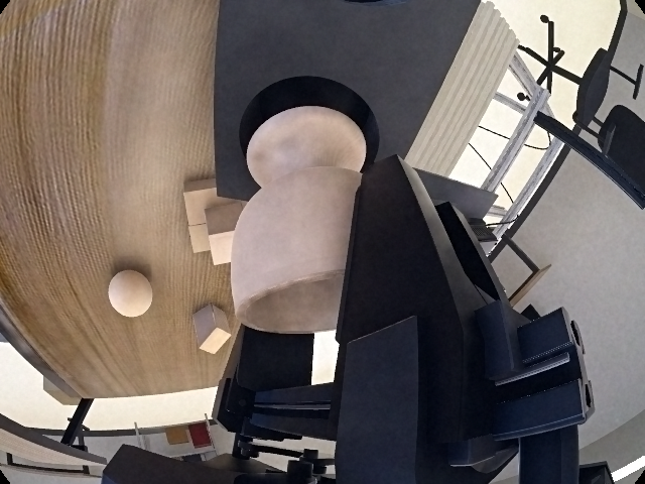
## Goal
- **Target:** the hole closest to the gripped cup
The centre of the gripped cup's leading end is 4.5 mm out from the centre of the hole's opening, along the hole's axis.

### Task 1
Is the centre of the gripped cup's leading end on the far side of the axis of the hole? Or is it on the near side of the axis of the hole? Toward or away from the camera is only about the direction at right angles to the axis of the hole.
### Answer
far side
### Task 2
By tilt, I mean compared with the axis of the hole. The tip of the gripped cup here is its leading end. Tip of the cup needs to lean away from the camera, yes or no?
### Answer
Yes
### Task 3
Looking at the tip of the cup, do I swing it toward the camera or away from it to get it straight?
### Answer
Away
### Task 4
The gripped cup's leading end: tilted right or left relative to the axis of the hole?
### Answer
left
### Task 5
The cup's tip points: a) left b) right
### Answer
a
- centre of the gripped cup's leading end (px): (306, 155)
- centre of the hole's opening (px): (308, 143)
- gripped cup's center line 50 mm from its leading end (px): (327, 284)
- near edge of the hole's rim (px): (319, 76)
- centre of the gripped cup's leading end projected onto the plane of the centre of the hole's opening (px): (307, 148)
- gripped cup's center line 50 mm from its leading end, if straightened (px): (290, 275)
